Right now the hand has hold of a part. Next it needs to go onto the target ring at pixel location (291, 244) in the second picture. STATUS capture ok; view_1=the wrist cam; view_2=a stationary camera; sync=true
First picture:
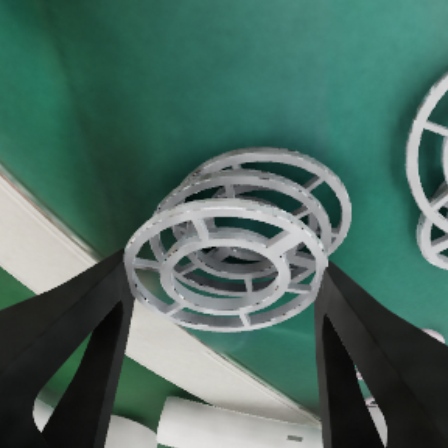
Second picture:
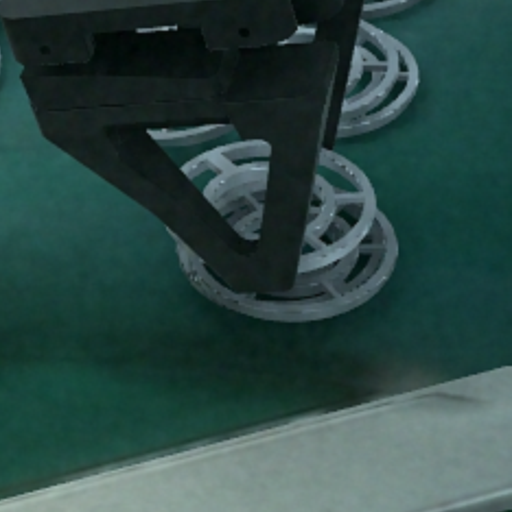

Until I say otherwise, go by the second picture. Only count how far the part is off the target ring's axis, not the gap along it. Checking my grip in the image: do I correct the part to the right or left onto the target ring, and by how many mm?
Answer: Right, 6 mm
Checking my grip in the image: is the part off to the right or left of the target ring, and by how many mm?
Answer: Left, 6 mm
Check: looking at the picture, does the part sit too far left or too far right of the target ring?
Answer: Too far left
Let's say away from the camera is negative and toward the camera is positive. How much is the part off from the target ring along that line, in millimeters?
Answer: +3 mm
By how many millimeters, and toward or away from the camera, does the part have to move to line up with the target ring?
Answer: 3 mm away from the camera.
